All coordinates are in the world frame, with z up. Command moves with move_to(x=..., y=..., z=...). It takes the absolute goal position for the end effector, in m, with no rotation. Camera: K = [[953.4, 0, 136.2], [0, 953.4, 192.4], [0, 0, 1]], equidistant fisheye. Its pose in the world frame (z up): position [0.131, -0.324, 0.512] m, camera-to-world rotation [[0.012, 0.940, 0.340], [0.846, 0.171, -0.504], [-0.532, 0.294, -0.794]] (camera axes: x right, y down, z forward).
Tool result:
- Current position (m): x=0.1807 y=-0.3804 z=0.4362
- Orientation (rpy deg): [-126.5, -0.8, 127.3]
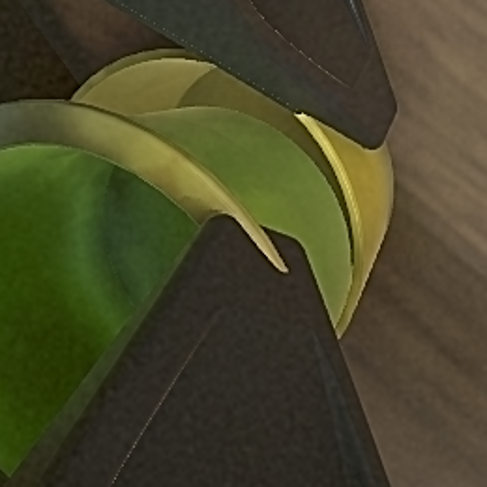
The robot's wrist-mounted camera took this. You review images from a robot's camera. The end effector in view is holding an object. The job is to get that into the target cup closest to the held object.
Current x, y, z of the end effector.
x=0.1807 y=-0.3804 z=0.4362
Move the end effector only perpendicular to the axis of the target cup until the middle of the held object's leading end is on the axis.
move_to(x=0.1804, y=-0.3856, z=0.4362)
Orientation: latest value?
[-126.5, -0.8, 127.3]
